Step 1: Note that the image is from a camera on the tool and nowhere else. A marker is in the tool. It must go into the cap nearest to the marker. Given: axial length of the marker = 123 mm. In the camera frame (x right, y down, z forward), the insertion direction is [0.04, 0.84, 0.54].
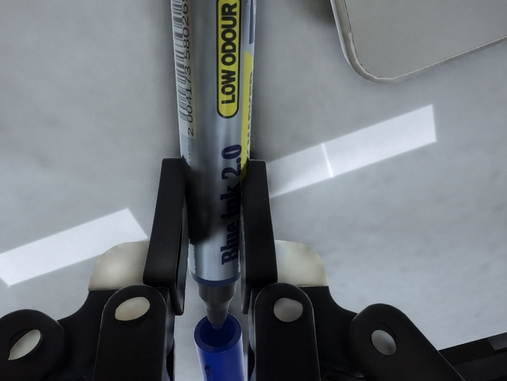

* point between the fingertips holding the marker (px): (216,181)
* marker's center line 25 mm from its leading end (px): (216,280)
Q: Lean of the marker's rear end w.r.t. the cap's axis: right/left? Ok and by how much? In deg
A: 5 deg right
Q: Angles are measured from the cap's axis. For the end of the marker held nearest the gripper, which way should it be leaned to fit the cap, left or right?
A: left
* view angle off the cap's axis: 37 deg
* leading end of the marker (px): (217,328)
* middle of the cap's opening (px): (217,330)
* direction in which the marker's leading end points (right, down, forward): [-0.05, 0.85, 0.53]
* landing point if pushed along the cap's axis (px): (217,330)
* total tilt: 5 deg
